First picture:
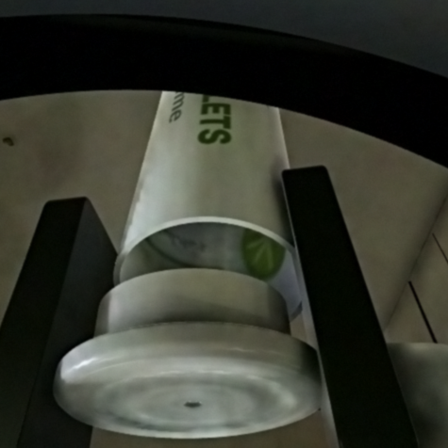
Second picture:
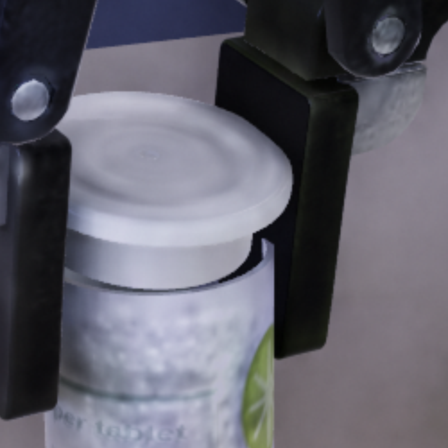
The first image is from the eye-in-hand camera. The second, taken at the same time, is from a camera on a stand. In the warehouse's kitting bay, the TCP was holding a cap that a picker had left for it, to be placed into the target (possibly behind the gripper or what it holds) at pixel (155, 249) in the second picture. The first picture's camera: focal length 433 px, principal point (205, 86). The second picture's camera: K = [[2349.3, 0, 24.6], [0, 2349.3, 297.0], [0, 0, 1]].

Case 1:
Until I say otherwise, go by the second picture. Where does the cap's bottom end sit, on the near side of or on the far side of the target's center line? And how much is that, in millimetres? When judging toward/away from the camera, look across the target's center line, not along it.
Near side, 2.5 mm

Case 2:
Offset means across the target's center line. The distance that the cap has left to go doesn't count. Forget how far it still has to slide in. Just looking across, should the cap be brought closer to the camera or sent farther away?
farther away

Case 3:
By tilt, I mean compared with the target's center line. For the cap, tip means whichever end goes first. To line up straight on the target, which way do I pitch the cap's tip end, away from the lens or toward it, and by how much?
Toward the lens, 8°

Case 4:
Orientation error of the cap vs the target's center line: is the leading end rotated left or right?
Left

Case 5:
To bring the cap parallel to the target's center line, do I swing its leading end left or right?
Right

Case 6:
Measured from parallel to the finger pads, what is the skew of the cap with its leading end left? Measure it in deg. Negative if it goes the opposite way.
0
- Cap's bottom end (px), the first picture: (193, 315)
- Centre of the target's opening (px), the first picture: (211, 287)
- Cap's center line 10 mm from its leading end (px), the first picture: (192, 396)
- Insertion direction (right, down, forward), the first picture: [0.05, -0.49, 0.87]
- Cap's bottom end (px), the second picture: (141, 231)
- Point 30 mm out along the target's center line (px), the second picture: (150, 18)
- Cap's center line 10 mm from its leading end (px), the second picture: (149, 160)
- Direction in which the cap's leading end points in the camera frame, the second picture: [-0.07, 0.85, 0.52]
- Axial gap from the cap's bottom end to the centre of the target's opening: 3.4 mm
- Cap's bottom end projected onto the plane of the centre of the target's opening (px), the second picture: (141, 257)
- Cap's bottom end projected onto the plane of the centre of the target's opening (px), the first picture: (194, 294)
